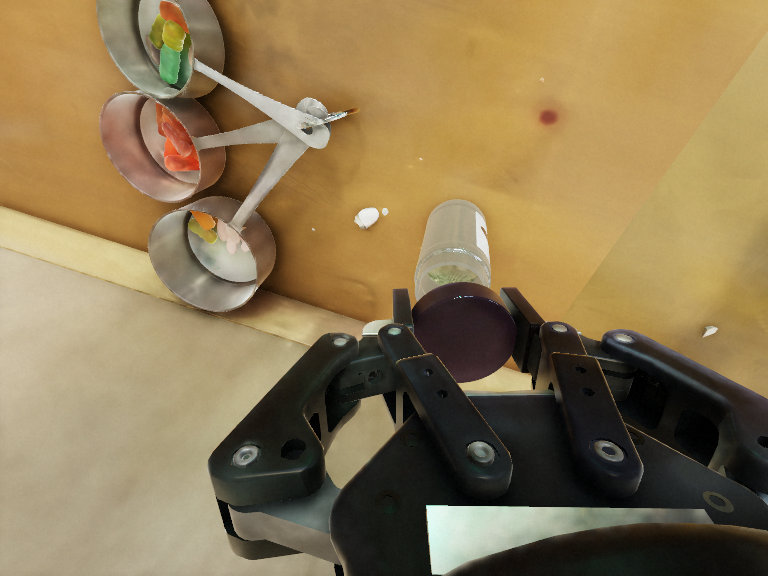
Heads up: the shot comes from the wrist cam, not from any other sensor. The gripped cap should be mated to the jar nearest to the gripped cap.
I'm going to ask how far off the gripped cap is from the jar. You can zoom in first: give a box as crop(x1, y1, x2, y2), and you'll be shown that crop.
crop(400, 160, 610, 370)
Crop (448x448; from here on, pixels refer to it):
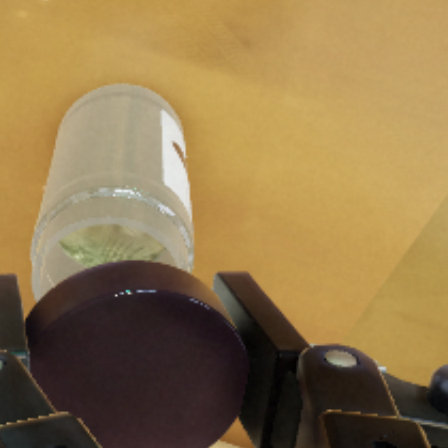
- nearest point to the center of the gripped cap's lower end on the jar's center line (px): (102, 377)
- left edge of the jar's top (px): (30, 280)
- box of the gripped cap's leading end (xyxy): [14, 259, 232, 438]
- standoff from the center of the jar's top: 34.8 mm
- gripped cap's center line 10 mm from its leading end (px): (132, 384)

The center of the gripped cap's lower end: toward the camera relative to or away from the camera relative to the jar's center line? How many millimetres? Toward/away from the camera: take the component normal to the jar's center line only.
toward, 6.6 mm

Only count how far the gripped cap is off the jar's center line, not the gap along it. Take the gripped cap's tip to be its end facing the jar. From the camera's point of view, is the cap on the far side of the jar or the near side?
The near side

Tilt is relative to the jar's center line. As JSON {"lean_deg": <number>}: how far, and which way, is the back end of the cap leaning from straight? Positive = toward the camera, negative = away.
{"lean_deg": 4.8}

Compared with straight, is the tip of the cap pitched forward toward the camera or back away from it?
The tip is pitched back away from the camera.
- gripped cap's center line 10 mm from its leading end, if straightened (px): (121, 388)
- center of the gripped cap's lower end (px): (123, 355)
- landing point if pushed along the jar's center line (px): (126, 263)
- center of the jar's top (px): (108, 284)

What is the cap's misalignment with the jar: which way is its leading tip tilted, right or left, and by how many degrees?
Left, 10.9 degrees

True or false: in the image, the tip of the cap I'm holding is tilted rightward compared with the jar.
False
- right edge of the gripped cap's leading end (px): (232, 351)
